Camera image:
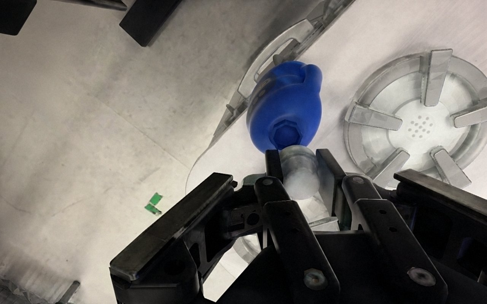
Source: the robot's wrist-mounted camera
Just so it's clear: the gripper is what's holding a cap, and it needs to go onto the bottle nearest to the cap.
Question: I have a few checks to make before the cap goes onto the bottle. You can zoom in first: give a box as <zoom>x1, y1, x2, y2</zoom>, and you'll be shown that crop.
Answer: <zoom>230, 100, 340, 210</zoom>
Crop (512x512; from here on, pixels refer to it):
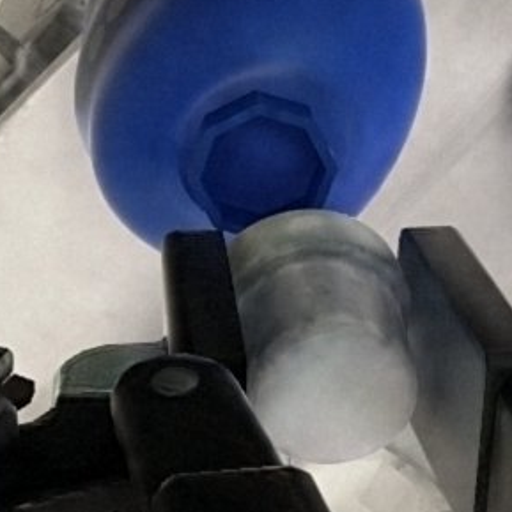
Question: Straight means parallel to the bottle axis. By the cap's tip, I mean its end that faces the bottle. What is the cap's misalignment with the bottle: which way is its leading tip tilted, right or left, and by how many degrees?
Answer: Left, 3 degrees
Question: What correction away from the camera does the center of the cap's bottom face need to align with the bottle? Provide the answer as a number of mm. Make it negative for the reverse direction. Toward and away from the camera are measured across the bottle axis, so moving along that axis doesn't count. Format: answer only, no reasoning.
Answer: -11
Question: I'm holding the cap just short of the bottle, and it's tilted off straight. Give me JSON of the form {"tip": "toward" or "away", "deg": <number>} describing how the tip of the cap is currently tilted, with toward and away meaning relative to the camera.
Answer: {"tip": "toward", "deg": 6}
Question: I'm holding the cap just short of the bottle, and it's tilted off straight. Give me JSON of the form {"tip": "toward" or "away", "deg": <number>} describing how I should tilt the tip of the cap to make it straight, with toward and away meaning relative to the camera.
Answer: {"tip": "away", "deg": 6}
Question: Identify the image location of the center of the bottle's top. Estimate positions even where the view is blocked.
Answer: (262, 175)
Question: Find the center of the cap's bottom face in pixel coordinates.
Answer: (302, 293)
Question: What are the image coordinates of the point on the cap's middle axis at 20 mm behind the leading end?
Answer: (329, 381)
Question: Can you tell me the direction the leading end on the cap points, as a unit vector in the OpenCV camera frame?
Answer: [0.00, -0.47, 0.88]
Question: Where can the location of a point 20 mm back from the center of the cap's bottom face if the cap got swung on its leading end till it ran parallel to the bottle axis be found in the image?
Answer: (318, 368)
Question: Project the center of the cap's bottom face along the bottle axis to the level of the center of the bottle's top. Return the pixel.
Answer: (293, 248)
